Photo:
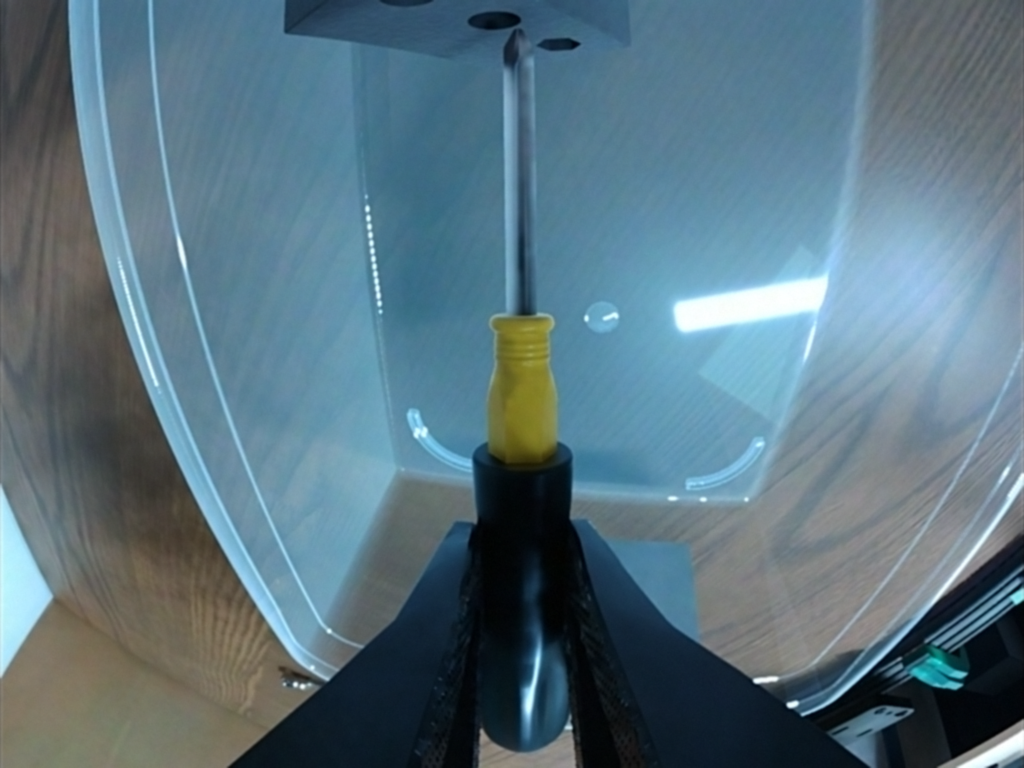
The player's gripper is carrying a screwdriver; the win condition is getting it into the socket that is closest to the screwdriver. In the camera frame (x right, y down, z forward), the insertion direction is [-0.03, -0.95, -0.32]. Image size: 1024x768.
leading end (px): (518, 28)
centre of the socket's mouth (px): (494, 21)
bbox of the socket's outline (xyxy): [467, 11, 521, 29]
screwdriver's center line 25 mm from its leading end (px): (520, 169)
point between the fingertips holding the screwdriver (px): (523, 544)
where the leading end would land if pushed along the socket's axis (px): (517, 13)
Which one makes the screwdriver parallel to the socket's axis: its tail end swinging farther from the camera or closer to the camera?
farther
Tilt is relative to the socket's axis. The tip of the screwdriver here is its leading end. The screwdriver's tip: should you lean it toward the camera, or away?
toward
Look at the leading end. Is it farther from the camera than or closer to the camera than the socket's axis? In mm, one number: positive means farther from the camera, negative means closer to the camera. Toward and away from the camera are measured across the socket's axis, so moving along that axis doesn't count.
-3.3
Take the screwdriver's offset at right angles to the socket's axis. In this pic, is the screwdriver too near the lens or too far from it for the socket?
Too near
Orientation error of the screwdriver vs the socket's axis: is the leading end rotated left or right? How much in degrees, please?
1° right
